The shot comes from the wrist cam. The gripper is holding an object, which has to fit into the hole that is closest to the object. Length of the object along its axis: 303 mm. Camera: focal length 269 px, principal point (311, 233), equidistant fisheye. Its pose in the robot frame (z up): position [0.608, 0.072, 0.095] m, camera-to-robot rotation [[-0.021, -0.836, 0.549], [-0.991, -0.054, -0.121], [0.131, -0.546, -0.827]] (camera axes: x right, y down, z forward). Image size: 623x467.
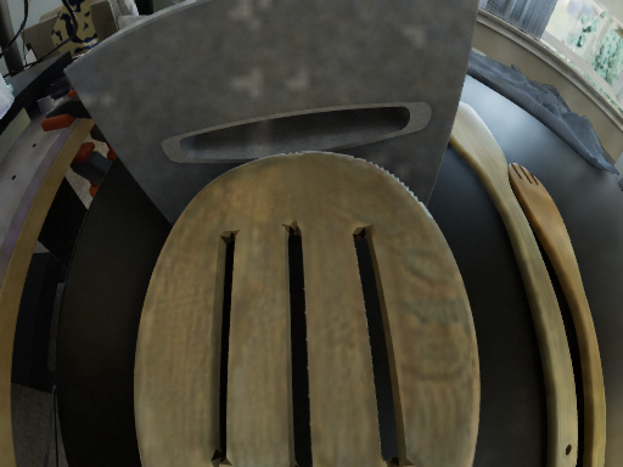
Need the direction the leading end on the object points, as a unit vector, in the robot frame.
[1.00, 0.00, -0.03]
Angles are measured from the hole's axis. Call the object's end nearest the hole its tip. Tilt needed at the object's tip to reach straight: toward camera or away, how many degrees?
Toward, 2°
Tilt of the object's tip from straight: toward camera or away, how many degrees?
Away, 2°
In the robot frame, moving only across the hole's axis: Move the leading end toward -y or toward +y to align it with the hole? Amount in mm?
1 mm +y
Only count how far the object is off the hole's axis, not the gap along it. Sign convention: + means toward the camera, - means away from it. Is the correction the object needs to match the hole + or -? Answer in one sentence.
The correction is +.
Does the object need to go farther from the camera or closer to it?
Closer to the camera, by 6 mm.
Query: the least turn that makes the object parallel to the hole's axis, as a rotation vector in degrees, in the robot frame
[0, -2, 1]
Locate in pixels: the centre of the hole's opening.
(291, 136)
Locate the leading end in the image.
(292, 155)
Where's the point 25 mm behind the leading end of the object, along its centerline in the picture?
(289, 234)
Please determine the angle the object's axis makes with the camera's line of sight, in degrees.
39
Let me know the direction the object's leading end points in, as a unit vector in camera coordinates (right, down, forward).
[-0.02, -0.82, 0.57]
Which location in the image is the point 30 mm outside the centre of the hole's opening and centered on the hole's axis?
(289, 240)
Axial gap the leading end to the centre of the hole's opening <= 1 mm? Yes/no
yes
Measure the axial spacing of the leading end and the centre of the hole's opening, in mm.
0
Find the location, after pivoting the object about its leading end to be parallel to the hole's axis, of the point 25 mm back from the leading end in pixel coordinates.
(291, 236)
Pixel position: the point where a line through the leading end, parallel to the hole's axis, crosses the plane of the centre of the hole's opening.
(292, 154)
